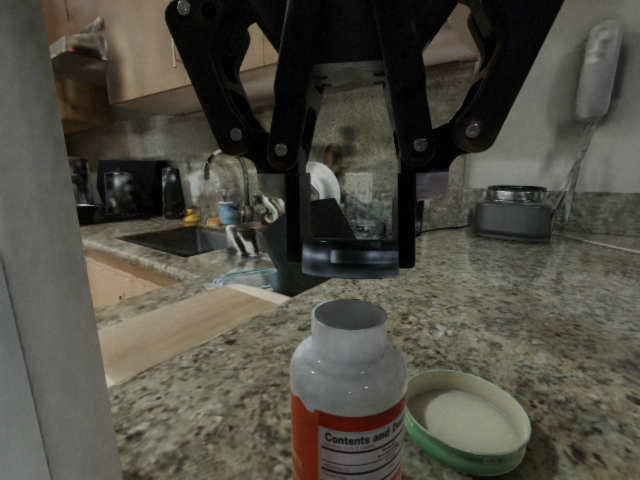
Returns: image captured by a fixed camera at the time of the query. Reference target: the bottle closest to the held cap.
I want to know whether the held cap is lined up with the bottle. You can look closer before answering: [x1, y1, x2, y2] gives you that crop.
[290, 220, 420, 350]
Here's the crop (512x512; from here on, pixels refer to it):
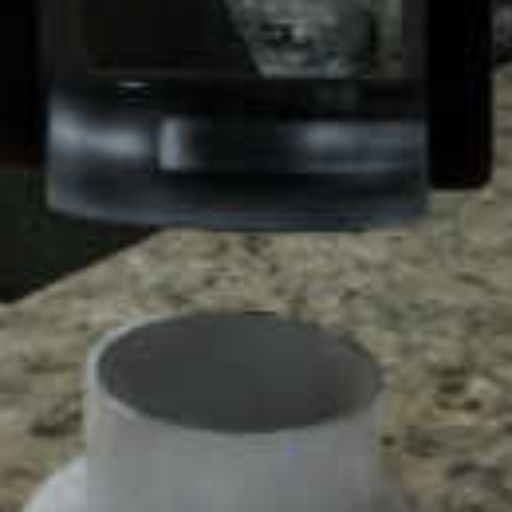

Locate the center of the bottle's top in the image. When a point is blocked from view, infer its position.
(232, 366)

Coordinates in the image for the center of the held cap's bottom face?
(236, 209)

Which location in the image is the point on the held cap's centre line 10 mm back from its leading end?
(238, 115)

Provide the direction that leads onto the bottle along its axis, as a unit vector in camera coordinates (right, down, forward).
[0.00, 0.98, 0.22]

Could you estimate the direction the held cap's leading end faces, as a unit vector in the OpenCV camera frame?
[-0.02, 1.00, 0.01]

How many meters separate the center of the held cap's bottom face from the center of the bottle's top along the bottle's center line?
0.0164 m

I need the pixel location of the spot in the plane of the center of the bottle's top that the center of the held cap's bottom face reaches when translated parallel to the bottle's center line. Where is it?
(233, 352)

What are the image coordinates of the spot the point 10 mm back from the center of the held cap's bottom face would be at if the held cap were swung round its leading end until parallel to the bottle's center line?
(238, 118)

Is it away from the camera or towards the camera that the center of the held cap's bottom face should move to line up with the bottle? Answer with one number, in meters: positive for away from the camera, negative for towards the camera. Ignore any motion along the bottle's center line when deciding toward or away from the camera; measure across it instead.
-0.0036

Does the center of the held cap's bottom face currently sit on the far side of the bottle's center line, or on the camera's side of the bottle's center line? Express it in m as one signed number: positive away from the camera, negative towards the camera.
0.0036

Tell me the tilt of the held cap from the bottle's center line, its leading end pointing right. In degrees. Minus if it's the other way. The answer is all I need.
0

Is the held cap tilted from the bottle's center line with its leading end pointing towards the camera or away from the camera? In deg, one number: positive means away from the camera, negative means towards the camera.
-12
